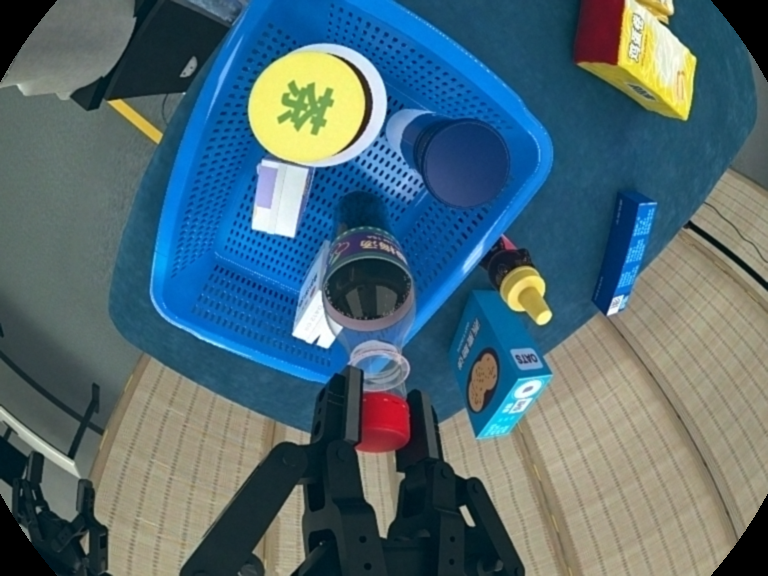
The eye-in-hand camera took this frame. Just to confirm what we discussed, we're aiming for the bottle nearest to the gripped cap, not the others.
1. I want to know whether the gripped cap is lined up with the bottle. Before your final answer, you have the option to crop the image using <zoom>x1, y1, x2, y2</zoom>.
<zoom>320, 370, 420, 470</zoom>
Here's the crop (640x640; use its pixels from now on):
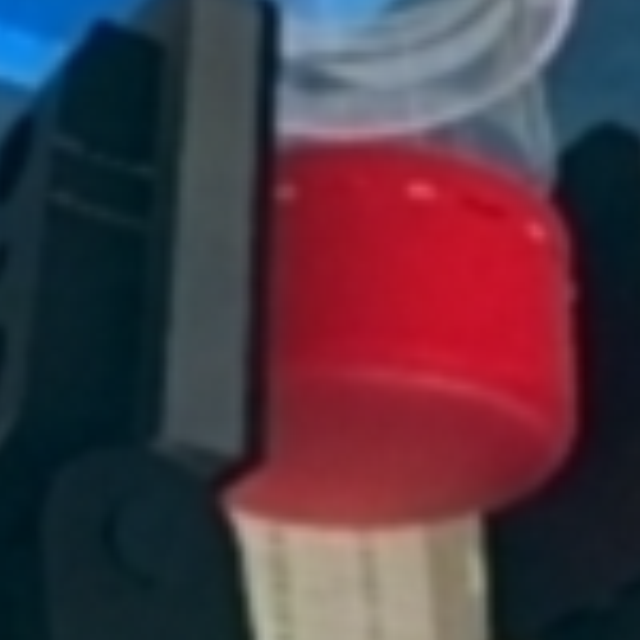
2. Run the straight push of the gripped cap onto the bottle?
Not yet. Tilt the gripped cap's back end 5° right, pivoting on its leading end. Shift the gripped cap 3 mm right and 3 mm to the near side. Then slide it straight on.
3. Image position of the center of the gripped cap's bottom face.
[358, 254]
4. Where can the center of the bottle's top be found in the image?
[387, 190]
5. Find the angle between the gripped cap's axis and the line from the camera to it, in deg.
59
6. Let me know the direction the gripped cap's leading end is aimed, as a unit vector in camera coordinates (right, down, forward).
[-0.01, -0.59, 0.81]
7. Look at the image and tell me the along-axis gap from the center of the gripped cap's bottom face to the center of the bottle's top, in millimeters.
4
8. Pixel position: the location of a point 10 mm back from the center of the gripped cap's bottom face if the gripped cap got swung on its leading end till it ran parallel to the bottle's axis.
[370, 371]
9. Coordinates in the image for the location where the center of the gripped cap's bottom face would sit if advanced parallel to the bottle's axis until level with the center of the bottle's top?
[353, 215]
